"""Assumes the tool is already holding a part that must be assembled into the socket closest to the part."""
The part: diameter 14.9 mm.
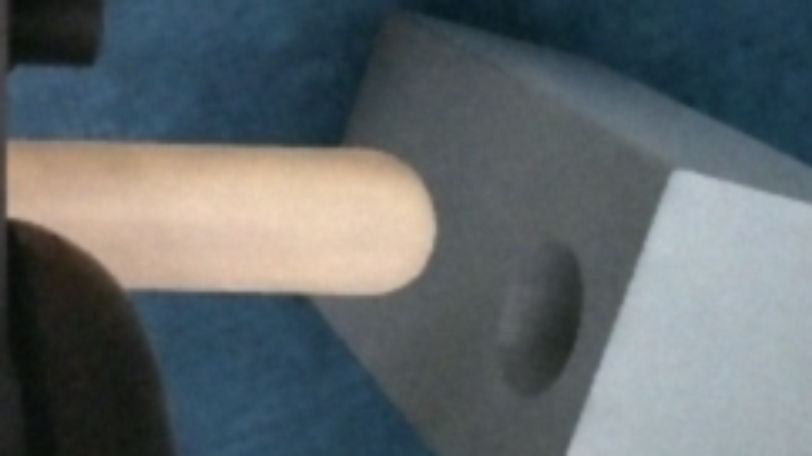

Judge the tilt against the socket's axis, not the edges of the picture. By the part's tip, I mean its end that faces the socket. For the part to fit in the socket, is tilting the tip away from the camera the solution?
No

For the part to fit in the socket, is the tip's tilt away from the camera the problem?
Yes

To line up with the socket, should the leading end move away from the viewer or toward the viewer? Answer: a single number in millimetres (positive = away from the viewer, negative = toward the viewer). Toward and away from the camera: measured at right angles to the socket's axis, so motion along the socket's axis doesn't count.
10

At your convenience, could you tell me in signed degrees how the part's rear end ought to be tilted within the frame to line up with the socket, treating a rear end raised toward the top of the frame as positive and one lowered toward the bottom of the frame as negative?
+13°

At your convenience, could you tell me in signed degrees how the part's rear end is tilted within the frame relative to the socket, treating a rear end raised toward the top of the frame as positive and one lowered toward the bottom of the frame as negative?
-13°
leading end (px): [416, 222]
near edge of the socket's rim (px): [578, 330]
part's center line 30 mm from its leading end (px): [136, 215]
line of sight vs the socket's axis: 64°
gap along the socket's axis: 19 mm
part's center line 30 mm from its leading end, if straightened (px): [136, 146]
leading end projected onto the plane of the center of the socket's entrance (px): [597, 271]
